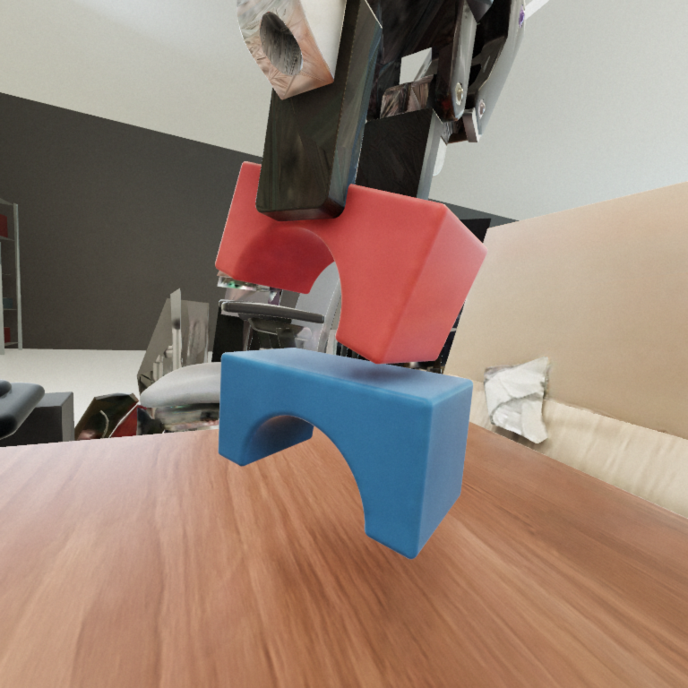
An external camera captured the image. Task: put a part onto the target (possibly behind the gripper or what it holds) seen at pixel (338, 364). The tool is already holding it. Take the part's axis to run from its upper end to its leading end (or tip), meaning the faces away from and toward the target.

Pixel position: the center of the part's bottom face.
(318, 312)

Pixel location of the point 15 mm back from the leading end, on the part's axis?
(337, 258)

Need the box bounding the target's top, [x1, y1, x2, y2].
[218, 346, 476, 401]

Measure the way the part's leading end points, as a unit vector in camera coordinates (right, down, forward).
[-0.35, 0.90, 0.24]

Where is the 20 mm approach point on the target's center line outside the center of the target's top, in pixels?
(344, 285)

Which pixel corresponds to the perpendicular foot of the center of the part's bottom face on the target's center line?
(342, 314)

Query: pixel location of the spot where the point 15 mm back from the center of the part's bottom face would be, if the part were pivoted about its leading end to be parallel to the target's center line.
(322, 255)

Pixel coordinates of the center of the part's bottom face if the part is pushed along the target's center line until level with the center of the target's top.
(315, 359)

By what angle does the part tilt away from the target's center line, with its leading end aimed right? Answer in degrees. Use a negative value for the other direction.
-16.1

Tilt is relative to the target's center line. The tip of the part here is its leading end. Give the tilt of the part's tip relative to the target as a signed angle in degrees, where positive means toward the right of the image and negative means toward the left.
-16.1°

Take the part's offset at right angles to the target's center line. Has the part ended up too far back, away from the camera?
Yes

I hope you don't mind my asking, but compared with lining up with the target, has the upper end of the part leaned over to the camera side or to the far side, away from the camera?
Camera side

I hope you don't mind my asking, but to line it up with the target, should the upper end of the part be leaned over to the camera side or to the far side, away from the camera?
Far side

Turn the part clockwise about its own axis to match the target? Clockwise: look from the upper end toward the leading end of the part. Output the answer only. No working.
no
